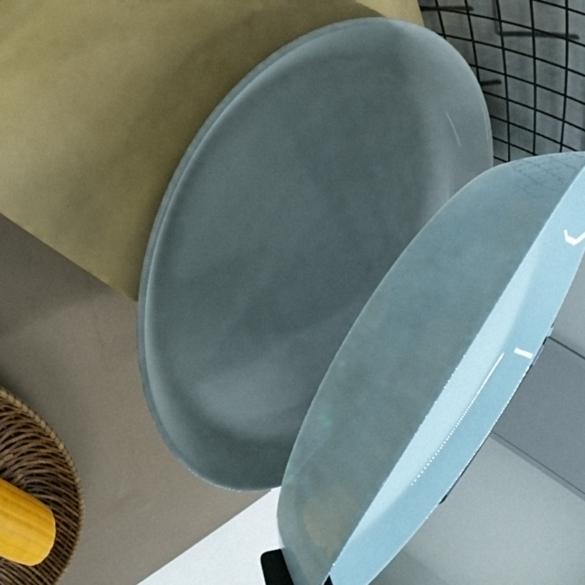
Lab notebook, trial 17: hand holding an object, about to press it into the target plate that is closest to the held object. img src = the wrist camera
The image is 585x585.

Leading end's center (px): [437, 378]
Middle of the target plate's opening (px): [382, 286]
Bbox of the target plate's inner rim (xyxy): [146, 23, 491, 487]
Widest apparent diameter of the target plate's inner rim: 494 px
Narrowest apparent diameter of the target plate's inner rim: 300 px
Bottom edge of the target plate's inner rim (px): [277, 485]
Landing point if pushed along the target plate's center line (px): [369, 338]
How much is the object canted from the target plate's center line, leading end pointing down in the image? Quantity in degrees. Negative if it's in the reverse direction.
-1.2
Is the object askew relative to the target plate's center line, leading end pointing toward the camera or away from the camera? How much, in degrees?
1.3° toward
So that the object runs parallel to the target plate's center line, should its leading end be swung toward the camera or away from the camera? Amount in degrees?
1.3° away
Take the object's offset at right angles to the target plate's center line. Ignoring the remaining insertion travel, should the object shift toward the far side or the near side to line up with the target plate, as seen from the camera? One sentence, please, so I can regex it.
It should shift toward the near side.
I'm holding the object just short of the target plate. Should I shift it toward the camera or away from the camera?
I should shift it toward the camera.
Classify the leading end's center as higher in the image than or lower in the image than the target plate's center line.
Lower
